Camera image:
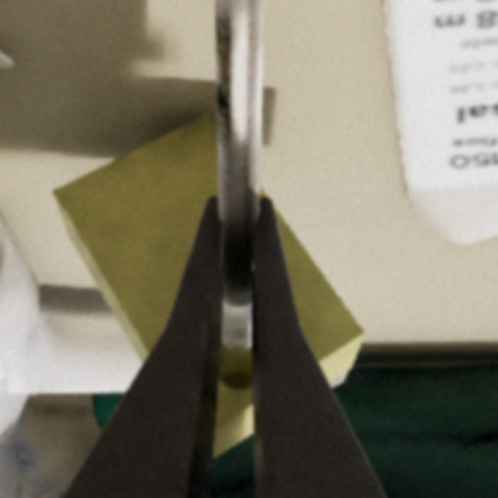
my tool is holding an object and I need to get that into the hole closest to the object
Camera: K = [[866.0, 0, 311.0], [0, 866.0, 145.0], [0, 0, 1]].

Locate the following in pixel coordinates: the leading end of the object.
[238, 336]
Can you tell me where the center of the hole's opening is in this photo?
[238, 366]
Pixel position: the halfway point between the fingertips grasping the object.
[242, 216]
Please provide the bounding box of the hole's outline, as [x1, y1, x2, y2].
[216, 344, 261, 388]
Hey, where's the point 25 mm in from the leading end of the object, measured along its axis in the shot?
[238, 255]
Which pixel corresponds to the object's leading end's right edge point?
[256, 336]
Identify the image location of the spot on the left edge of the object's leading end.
[220, 336]
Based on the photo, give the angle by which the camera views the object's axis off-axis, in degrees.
36
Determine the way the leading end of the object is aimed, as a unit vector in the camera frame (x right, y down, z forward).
[-0.06, 0.74, 0.67]
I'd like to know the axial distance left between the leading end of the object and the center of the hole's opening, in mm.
21.9
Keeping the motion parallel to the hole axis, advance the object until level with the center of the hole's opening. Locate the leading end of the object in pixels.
[237, 369]
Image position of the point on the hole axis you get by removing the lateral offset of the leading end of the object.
[240, 333]
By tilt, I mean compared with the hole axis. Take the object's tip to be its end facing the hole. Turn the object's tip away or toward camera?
away
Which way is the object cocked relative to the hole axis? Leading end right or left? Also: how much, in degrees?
1° right
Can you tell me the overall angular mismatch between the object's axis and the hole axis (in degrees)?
17
